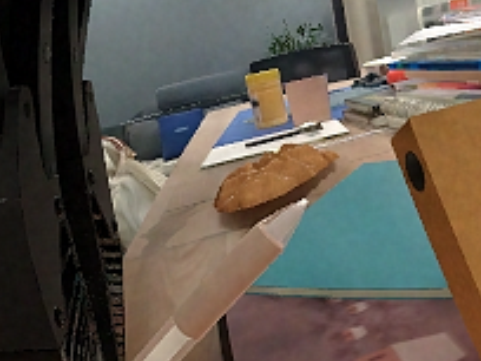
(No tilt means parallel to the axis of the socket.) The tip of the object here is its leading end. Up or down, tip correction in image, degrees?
Down 27°
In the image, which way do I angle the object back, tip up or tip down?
Tip down
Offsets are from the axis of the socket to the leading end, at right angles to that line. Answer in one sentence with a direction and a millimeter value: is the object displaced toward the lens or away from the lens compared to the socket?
It is displaced 5 mm toward the lens.
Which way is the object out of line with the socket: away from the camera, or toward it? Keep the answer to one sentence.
It is out of line toward the camera.
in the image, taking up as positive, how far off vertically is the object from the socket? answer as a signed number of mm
+2 mm
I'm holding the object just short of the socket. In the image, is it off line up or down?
up
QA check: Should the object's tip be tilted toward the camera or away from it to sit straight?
The tip should be tilted 13° away from the camera.
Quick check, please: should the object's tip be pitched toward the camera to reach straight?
No
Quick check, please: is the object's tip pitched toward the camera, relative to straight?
Yes
